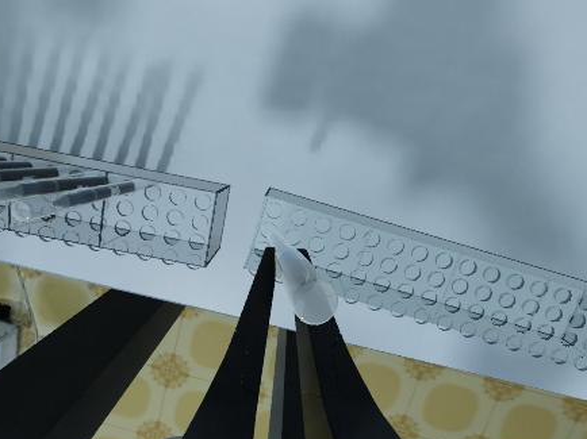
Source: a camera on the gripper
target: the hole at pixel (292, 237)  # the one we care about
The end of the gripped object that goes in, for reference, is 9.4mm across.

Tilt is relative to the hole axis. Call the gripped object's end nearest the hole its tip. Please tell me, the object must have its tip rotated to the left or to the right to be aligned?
To the right.
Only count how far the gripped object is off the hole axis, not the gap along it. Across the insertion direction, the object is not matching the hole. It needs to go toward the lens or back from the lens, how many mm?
Back from the lens, 5.5 mm.
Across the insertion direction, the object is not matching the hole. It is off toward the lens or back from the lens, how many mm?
Toward the lens, 5.5 mm.
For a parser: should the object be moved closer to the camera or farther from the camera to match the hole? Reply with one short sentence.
It should be moved farther from the camera.
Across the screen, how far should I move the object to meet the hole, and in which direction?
12.7 mm to the right
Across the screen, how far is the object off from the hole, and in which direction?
12.7 mm to the left
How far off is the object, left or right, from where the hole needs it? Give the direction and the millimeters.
12.7 mm left
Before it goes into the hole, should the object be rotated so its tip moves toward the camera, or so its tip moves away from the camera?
It should be rotated so its tip moves toward the camera.
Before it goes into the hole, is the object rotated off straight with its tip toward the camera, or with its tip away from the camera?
It's rotated with its tip away from the camera.
